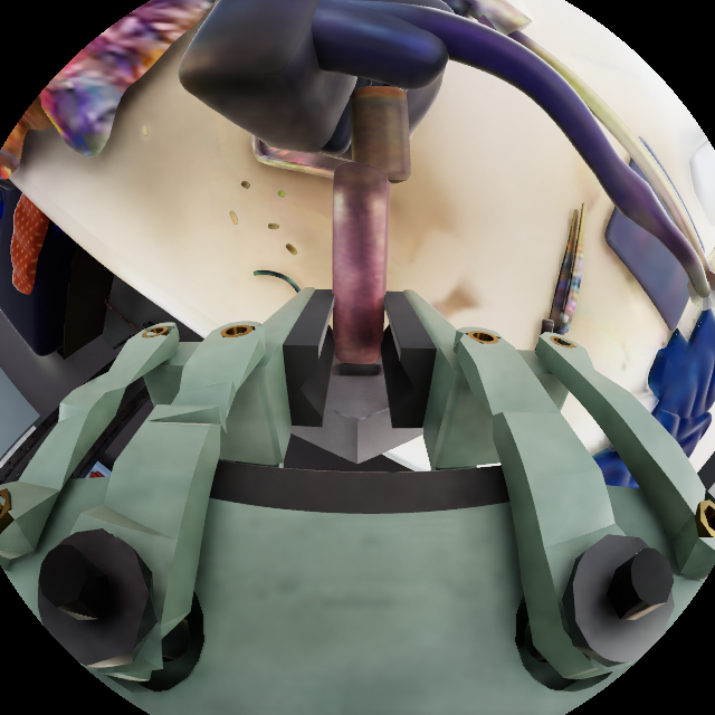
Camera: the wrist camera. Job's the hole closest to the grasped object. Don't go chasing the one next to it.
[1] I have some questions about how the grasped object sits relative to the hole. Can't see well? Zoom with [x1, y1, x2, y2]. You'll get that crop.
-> [240, 170, 480, 410]
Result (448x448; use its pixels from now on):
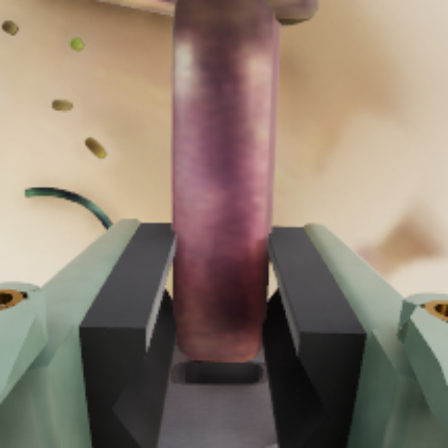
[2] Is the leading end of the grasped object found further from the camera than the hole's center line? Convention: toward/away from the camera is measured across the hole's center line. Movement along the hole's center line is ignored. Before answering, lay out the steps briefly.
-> Leading end at (221, 358), hole at (220, 372)
Gap along the axis ≈ 6.3 mm
Pushed straight in, it lands at (221, 384)
Its miss has a component of 11.5 px nearer to the camera
Scale that way ≈ 2.33 px/mm
Offset = 11.5 / 2.33 = 4.9 mm
Final answer: No
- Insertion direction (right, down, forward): [0.00, 0.89, 0.46]
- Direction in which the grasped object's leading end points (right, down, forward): [-0.01, 0.89, 0.46]
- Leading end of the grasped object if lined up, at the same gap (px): (220, 347)
